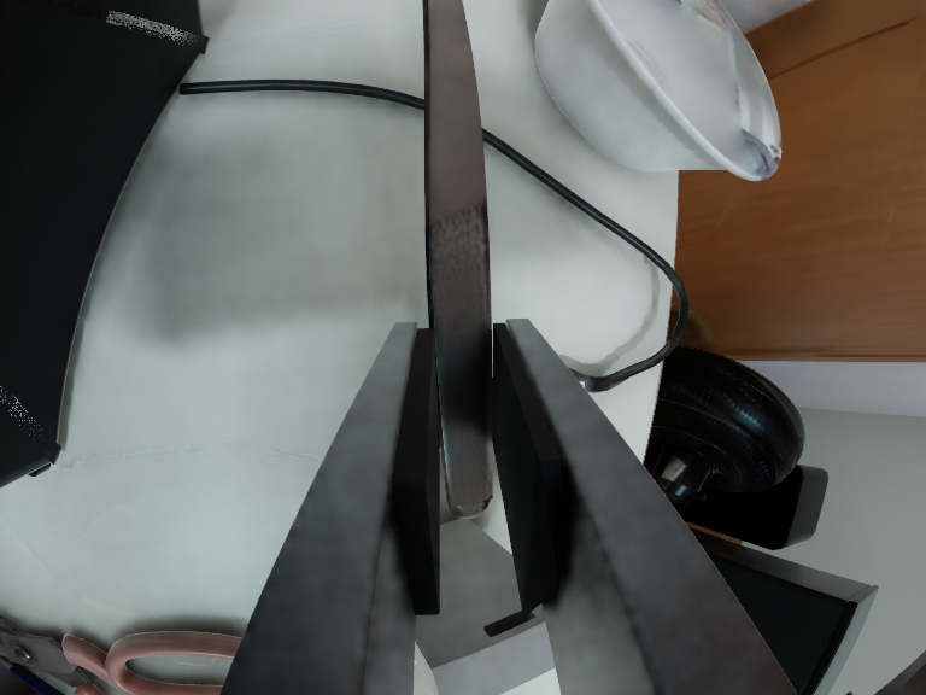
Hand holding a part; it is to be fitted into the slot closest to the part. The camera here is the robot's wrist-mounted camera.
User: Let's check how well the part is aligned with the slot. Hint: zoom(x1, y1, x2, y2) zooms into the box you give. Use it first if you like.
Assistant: zoom(310, 300, 670, 660)
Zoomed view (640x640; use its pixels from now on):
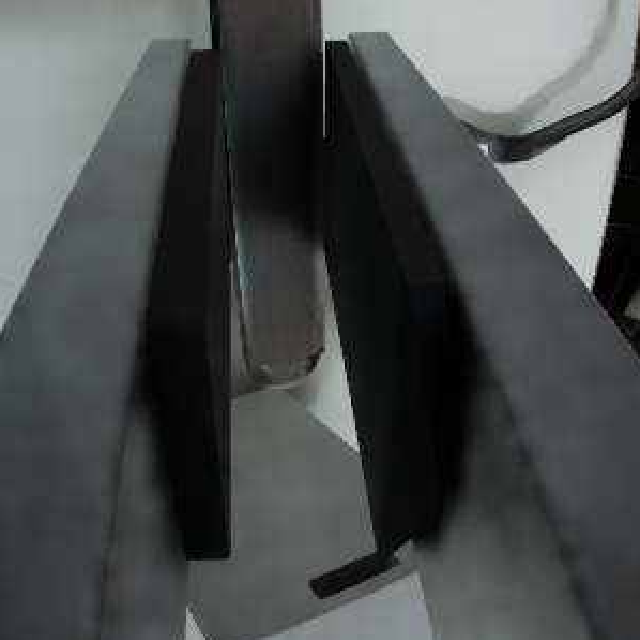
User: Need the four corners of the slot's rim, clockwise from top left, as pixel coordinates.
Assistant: [304, 581], [385, 547], [403, 563], [320, 600]
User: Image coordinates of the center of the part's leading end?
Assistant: [285, 387]
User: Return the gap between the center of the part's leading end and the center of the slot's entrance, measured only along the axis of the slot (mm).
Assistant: 28.7
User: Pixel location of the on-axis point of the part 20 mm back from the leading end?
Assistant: [275, 236]
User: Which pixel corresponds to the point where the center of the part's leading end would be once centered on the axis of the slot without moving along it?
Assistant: [329, 392]
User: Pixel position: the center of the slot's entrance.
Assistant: [354, 573]
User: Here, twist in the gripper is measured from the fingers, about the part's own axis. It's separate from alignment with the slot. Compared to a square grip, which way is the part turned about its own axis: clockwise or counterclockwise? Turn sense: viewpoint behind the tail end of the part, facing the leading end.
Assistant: counterclockwise
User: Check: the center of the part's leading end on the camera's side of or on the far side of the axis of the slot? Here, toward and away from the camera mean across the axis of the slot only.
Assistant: far side
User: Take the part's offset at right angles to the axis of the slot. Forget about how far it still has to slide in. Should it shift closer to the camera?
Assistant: Yes
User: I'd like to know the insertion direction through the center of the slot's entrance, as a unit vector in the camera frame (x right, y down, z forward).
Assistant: [0.15, 0.99, 0.05]
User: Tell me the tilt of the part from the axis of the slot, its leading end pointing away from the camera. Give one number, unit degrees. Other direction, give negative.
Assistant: 9
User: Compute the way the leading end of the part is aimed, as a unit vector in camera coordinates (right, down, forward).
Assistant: [0.06, 0.98, 0.20]
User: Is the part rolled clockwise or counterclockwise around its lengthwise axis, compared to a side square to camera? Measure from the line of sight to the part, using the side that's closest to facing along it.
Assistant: counterclockwise
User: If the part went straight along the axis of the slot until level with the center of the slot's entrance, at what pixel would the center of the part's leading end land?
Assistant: [315, 565]
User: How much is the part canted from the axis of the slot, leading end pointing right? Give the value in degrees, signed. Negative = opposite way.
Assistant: -4
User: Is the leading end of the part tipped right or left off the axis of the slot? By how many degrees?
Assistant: 4° left
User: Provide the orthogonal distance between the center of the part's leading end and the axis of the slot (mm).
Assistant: 5.8
